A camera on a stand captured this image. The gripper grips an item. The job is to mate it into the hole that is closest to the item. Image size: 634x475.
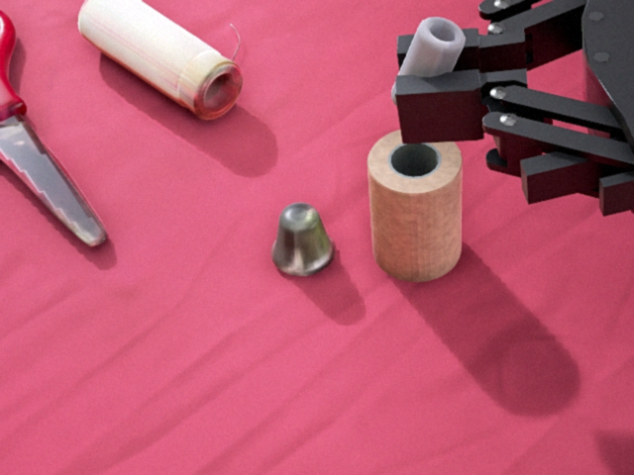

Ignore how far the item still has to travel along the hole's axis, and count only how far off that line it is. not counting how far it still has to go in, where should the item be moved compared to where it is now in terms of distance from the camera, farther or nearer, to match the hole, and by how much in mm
farther, 2.5 mm
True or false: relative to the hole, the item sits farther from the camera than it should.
False
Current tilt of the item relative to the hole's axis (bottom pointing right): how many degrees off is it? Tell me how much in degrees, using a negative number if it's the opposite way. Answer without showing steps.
-19
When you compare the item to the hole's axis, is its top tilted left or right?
right
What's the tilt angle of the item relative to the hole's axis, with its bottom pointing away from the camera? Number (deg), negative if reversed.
0
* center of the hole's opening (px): (414, 159)
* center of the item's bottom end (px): (412, 101)
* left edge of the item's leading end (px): (389, 96)
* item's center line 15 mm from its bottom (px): (430, 60)
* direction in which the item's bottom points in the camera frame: [-0.26, 0.63, 0.73]
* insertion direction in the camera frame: [0.07, 0.67, 0.74]
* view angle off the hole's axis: 45 deg
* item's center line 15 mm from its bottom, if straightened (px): (411, 58)
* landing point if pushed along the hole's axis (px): (413, 166)
